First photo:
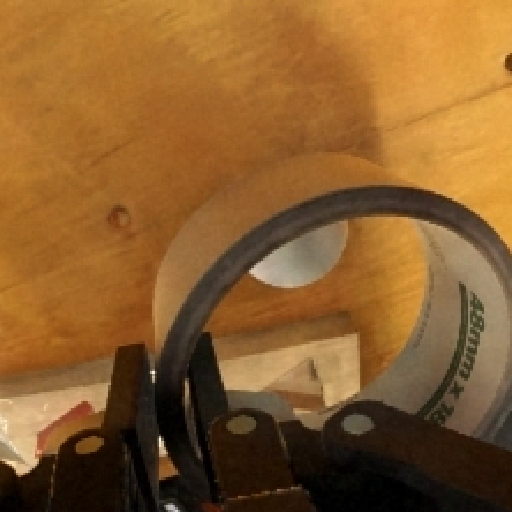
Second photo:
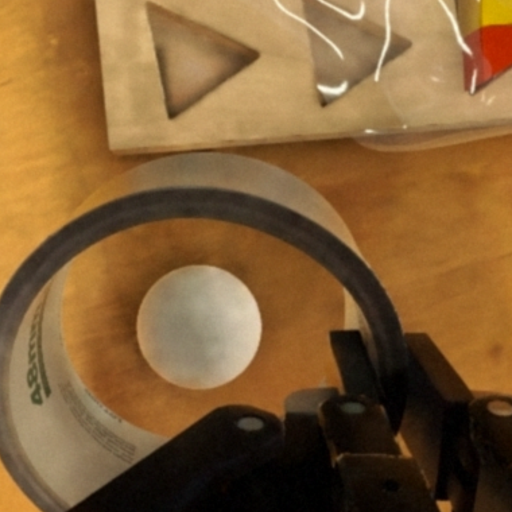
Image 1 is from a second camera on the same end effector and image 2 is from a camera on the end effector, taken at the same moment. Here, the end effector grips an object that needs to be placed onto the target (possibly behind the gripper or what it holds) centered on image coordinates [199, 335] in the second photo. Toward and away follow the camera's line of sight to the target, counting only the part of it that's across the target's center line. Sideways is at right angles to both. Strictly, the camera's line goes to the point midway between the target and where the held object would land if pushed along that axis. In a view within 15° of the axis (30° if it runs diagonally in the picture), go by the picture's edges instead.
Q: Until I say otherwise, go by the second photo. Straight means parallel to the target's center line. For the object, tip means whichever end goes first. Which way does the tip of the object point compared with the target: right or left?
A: Right
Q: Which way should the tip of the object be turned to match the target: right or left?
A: Left
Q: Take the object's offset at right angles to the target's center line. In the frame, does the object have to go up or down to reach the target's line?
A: It has to go down in the frame.
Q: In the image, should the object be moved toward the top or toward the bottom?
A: Bottom
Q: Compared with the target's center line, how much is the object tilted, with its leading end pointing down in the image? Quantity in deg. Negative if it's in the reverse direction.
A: -14
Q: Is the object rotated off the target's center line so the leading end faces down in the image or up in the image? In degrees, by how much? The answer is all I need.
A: 14° up
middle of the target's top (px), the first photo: (300,259)
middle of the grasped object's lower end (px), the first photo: (308,305)
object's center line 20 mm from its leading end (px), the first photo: (328,334)
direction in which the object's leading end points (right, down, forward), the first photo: [-0.14, -0.29, 0.95]
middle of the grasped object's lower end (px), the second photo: (201,315)
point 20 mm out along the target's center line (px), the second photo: (199,345)
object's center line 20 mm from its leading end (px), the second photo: (196,343)
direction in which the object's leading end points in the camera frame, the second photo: [0.01, -0.35, 0.94]
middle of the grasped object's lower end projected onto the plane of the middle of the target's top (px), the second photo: (200,310)
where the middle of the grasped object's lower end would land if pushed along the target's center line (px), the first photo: (299,279)
